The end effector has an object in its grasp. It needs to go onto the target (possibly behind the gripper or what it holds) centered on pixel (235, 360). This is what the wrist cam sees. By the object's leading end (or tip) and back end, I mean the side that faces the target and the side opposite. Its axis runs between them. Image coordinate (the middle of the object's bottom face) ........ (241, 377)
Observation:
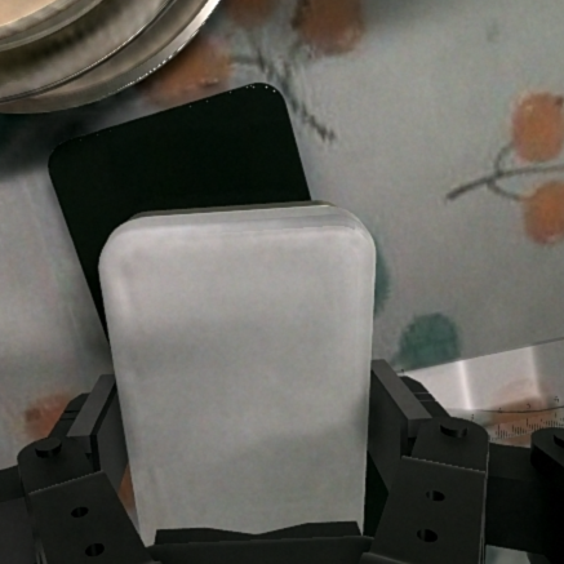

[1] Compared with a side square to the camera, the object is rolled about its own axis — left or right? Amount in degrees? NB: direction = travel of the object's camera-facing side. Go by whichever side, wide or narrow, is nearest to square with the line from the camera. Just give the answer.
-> Right, 1 degree

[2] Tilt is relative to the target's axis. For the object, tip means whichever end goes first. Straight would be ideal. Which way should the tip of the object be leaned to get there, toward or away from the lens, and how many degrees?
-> Away from the lens, 11°

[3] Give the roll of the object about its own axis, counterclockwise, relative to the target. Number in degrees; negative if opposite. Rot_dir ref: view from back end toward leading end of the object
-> -12

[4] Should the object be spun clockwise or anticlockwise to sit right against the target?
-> anticlockwise

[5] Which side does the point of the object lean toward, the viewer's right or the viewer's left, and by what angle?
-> The viewer's right, 6°

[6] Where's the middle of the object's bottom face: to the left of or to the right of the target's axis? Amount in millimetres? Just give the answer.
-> Right, 0.4 mm

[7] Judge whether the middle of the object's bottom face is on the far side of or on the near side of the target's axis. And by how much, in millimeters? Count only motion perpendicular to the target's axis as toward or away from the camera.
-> Near side, 0.6 mm

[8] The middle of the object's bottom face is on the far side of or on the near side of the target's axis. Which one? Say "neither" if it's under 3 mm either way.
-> neither

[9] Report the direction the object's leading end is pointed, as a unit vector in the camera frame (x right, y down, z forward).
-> [0.01, -0.37, 0.93]

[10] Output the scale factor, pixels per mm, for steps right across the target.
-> 3.1

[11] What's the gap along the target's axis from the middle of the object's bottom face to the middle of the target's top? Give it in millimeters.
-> 15.5 mm

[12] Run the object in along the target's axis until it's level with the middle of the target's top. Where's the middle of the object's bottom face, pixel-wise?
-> (236, 358)
